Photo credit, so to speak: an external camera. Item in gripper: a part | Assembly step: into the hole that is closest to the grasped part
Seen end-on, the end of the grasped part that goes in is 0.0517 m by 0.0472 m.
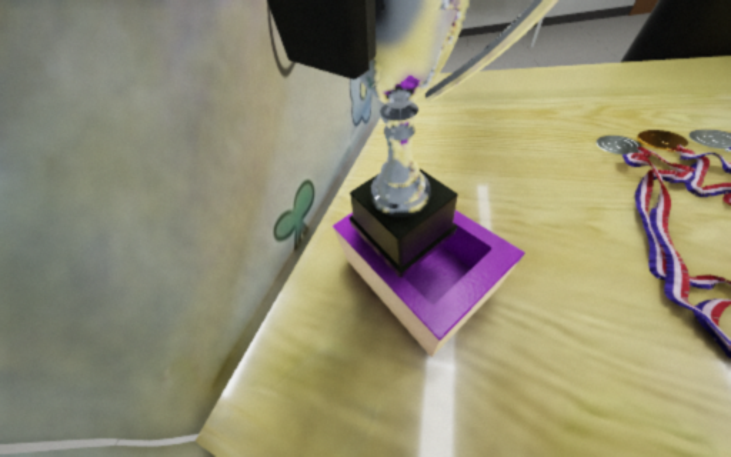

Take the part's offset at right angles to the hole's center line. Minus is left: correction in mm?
16.9 mm

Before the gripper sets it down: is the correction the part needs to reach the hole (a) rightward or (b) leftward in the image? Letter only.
a

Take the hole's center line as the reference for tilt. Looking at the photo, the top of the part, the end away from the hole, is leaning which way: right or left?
right

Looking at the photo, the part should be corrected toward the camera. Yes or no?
Yes

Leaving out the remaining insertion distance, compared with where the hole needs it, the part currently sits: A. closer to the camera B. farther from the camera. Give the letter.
B

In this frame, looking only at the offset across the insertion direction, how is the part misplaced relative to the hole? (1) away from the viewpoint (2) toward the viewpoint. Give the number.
1

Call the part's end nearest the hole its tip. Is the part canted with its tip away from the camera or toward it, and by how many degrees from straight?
Tip away from the camera, 4°

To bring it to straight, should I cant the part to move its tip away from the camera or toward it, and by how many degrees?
Tip toward the camera, 4°
